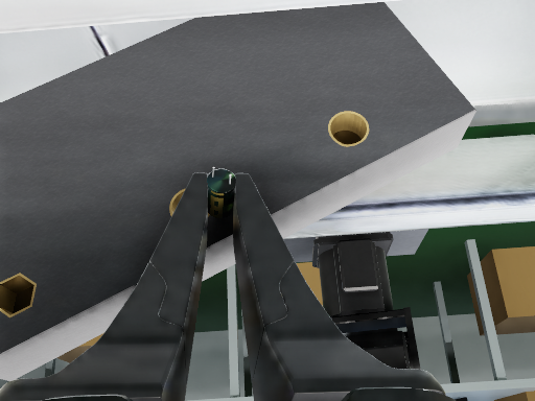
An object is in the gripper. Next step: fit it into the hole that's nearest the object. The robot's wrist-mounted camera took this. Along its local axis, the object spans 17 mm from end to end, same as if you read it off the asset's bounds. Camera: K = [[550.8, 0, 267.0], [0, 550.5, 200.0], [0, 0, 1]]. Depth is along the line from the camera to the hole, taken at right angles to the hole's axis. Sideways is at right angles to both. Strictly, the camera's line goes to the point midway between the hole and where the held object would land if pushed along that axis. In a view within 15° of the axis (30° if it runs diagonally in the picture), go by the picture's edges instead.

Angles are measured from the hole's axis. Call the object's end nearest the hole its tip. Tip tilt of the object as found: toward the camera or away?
As found, the tip is tilted 7° toward the camera.
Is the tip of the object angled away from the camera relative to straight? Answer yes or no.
no
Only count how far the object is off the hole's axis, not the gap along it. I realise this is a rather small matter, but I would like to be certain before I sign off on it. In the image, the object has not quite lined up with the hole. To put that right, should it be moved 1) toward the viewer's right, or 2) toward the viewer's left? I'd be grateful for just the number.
2
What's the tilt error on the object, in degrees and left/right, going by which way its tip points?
11° left
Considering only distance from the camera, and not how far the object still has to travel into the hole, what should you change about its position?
Move it farther from the camera
